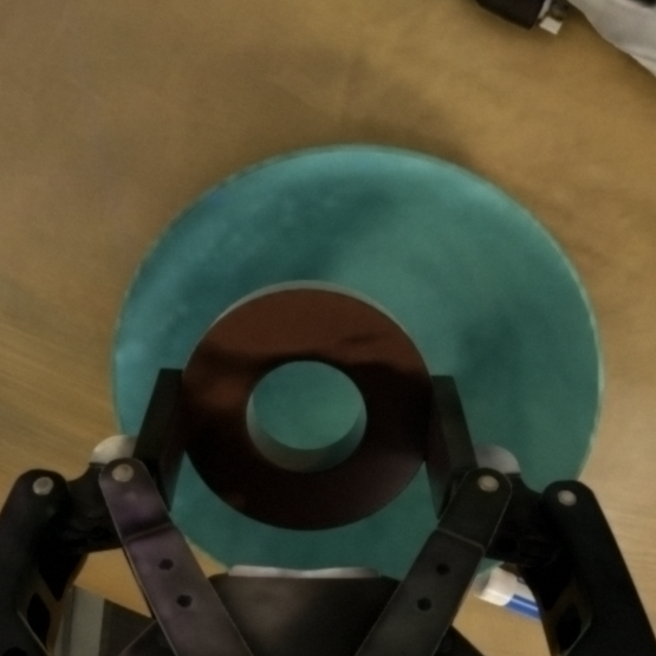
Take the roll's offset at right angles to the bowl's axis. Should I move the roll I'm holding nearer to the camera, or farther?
I should move it farther.
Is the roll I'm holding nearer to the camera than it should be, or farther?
It's nearer than it should be.
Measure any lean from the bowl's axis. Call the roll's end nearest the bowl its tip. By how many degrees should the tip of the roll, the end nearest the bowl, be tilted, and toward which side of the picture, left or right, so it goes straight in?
6° to the right
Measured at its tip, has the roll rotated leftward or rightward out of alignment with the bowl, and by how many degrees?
Leftward, 6°
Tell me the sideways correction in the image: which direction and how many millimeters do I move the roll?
Right, 14.4 mm
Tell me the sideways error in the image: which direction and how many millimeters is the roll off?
Left, 14.4 mm
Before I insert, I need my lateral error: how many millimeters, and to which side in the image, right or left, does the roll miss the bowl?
14.4 mm, left
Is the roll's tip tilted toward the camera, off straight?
No.
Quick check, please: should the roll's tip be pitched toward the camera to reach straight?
Yes
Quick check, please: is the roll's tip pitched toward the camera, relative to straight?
No
